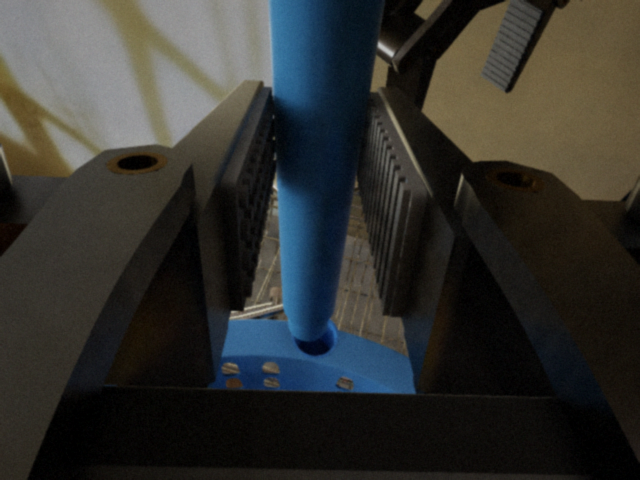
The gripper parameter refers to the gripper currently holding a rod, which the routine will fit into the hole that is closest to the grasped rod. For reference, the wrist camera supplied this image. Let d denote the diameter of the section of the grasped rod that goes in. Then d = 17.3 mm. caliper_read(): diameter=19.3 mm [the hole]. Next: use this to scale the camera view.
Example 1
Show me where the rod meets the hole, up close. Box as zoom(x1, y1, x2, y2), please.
zoom(210, 230, 360, 380)
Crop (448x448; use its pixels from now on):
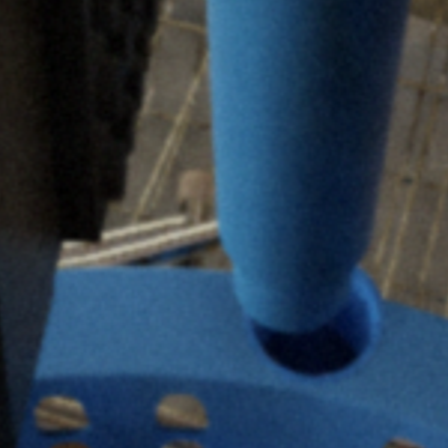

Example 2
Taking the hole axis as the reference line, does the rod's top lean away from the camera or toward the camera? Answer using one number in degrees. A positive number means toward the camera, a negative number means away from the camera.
-1

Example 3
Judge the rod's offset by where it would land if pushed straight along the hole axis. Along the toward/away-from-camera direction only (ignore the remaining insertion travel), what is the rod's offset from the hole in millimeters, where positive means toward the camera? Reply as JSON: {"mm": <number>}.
{"mm": 2}

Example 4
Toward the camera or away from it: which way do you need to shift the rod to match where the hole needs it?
Away

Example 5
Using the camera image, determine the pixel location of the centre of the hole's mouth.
(314, 315)

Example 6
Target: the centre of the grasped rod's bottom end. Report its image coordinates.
(292, 279)

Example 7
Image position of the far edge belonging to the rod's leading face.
(297, 227)

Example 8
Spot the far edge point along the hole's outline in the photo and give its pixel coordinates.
(319, 258)

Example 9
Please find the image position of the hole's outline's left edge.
(253, 309)

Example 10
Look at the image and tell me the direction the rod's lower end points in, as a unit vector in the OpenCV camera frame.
[-0.05, 0.60, 0.80]

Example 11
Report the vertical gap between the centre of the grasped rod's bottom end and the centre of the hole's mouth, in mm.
16 mm

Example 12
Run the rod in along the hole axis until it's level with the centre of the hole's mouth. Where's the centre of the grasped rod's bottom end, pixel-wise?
(289, 323)

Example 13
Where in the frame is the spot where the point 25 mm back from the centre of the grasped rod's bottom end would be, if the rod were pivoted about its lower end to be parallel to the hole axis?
(298, 198)

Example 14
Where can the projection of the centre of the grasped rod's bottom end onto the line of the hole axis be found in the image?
(319, 270)
